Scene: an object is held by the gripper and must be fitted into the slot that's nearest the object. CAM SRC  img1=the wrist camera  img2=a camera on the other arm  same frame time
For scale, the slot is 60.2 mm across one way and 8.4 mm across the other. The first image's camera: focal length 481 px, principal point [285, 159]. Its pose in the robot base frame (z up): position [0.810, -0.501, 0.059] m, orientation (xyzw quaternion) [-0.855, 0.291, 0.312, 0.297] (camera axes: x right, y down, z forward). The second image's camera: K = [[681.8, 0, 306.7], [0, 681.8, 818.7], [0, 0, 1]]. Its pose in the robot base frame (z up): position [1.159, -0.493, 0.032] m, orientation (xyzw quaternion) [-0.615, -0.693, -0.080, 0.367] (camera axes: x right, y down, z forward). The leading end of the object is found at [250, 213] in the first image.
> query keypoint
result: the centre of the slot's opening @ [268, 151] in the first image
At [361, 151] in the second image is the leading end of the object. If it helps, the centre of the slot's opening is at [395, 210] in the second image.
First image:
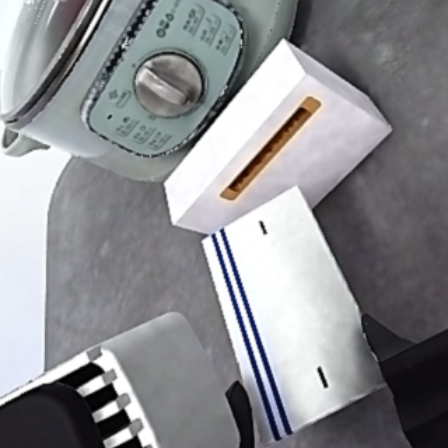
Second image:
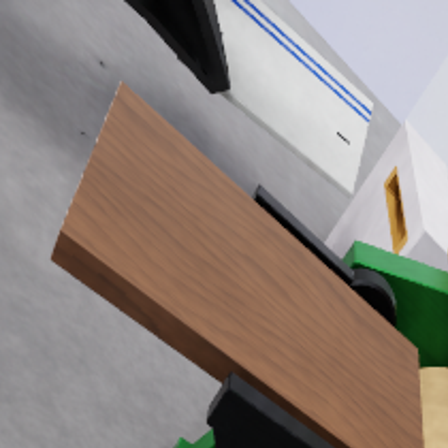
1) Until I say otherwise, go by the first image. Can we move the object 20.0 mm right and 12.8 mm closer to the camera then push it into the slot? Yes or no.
No. Tilt the object's tail end 6.1 deg closer to the camera, pivoting on its leading end. Turn it 21.5 deg counterclockwise, as seen from its tail end. Then make that move, and guide it straight in.
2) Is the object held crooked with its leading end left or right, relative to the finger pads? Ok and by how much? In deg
left, 0.9 deg
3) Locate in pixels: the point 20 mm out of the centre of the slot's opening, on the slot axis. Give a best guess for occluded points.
[280, 178]
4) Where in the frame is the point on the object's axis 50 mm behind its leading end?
[285, 304]
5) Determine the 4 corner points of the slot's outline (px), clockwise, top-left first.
[300, 106], [312, 112], [239, 192], [227, 188]
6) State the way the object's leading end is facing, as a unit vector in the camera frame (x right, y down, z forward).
[-0.35, -0.72, 0.61]
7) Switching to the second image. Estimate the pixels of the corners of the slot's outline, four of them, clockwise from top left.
[396, 172], [406, 234], [394, 249], [385, 188]
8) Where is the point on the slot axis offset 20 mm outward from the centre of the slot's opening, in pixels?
[367, 181]
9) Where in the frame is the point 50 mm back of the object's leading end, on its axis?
[278, 80]
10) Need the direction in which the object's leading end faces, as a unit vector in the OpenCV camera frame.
[0.85, 0.24, 0.47]
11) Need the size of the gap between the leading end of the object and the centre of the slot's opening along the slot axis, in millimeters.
22.8 mm
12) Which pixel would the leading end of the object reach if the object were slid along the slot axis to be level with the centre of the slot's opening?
[393, 184]
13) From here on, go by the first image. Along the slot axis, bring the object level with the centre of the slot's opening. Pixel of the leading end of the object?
[239, 182]
